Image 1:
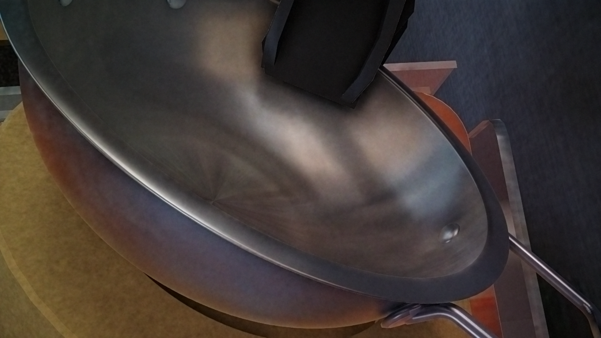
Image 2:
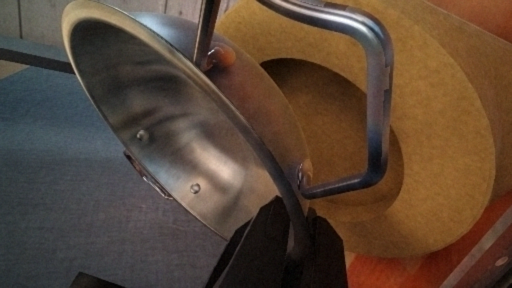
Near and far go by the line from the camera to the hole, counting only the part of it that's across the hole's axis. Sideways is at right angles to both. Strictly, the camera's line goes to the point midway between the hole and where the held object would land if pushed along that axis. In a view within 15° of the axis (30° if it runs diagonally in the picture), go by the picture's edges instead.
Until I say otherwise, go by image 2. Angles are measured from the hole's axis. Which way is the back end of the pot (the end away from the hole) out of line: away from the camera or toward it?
Away from the camera
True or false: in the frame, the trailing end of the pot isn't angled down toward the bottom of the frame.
False
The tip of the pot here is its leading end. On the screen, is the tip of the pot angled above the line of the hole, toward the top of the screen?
Yes
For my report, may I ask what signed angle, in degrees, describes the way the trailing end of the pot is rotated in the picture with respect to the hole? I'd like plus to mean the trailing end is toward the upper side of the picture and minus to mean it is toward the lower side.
-4°
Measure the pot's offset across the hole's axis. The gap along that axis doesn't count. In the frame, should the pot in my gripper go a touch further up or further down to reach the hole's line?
down
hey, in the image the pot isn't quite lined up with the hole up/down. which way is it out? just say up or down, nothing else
up
